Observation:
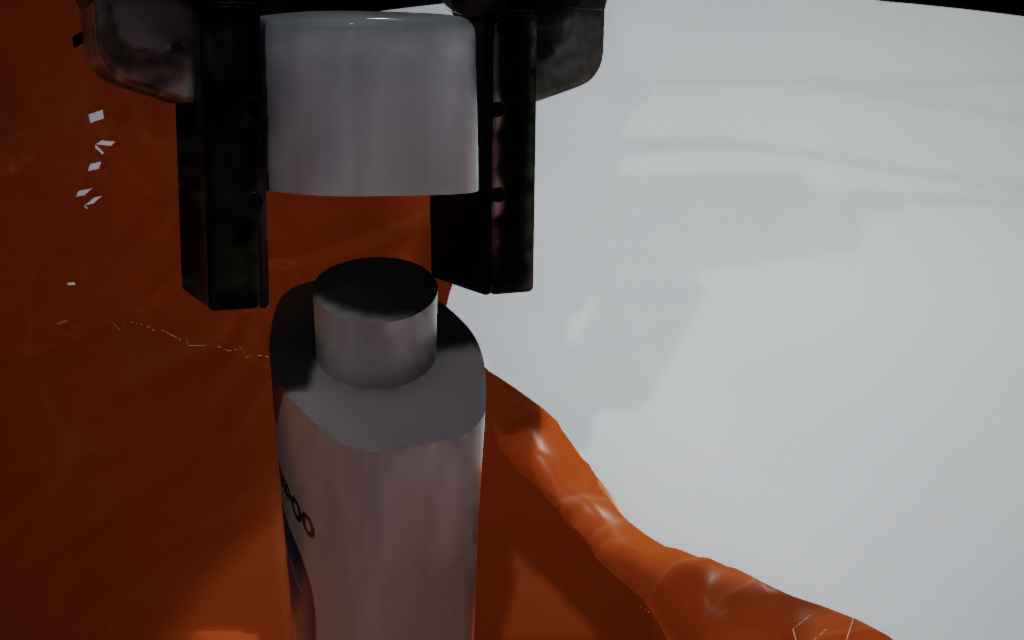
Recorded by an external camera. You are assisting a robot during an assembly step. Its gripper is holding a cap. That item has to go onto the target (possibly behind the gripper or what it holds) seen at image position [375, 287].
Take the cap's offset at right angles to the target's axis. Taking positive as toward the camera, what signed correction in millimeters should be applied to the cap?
-3 mm
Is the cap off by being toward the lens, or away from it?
Toward the lens, 3 mm.
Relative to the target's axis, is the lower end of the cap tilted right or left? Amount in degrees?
Right, 0.3°
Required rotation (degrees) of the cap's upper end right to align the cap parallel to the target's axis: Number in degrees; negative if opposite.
0.3
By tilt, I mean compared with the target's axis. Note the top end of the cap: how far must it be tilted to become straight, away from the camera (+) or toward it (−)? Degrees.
-24.5°
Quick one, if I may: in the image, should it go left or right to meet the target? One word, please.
right
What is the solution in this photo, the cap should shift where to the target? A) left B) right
B
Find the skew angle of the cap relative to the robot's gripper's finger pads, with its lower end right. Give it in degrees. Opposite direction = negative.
-0.2
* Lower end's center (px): (354, 186)
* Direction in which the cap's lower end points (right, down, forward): [0.00, 0.99, 0.16]
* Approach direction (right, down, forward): [-0.06, 0.83, 0.55]
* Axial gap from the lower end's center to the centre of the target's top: 18 mm
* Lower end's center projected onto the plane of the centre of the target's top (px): (357, 299)
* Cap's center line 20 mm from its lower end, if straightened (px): (352, 44)
